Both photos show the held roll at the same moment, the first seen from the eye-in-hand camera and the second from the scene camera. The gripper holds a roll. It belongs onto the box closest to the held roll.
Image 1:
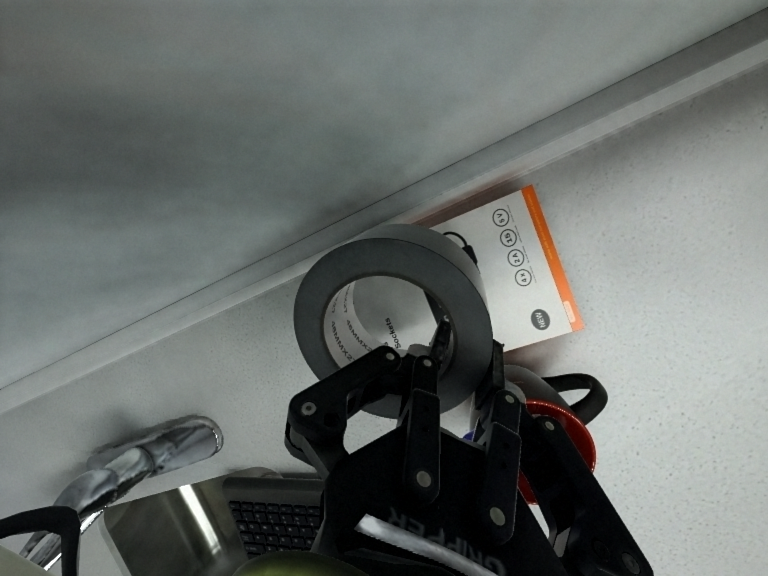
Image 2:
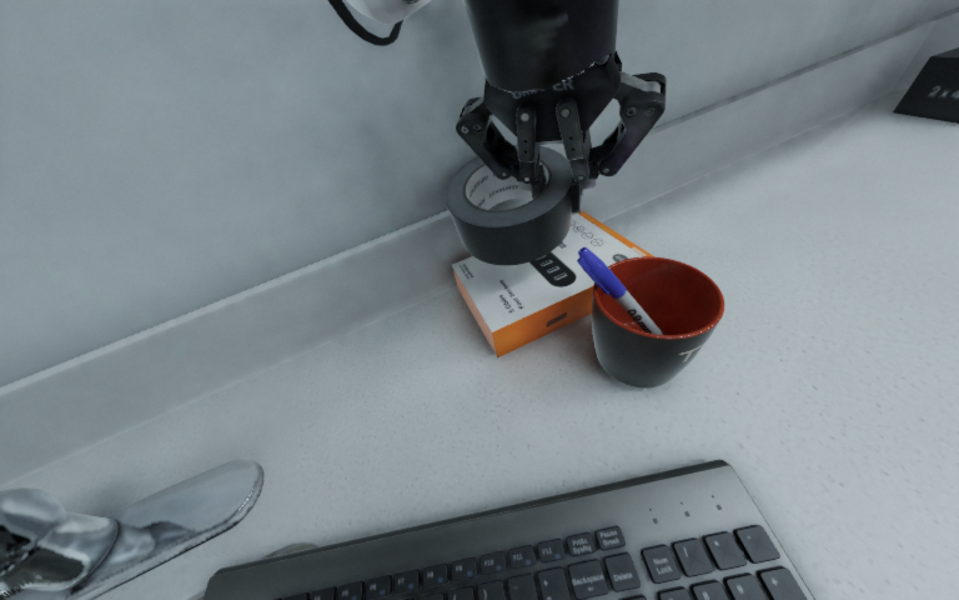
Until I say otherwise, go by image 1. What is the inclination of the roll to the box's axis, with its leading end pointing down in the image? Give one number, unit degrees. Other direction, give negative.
-11
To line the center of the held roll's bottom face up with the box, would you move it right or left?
Right
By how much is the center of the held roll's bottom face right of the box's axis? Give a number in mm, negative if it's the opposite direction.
-29.6
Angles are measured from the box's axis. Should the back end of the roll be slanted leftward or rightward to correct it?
It should be slanted rightward.
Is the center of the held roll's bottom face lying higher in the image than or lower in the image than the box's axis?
Higher
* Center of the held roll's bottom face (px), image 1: [402, 304]
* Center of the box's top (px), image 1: [444, 298]
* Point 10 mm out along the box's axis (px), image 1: [444, 300]
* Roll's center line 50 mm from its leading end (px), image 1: [385, 338]
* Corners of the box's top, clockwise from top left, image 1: [323, 271], [533, 183], [585, 329], [373, 390]
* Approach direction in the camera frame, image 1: [0.21, -0.16, 0.96]
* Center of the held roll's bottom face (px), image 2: [513, 222]
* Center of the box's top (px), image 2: [544, 261]
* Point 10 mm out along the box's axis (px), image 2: [544, 254]
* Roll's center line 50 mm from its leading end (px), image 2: [506, 181]
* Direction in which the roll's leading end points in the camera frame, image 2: [0.23, 0.54, 0.81]
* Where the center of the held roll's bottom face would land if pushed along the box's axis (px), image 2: [518, 262]
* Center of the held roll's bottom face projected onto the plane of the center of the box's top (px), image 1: [411, 291]
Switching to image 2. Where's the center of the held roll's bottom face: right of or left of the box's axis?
Left
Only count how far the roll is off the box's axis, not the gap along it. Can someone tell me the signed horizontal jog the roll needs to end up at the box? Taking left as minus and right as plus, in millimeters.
+29.9 mm
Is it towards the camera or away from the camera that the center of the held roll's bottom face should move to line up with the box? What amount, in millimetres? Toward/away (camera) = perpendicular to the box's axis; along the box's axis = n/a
Towards, 3.1 mm
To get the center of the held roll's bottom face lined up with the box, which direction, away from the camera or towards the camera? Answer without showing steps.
Towards
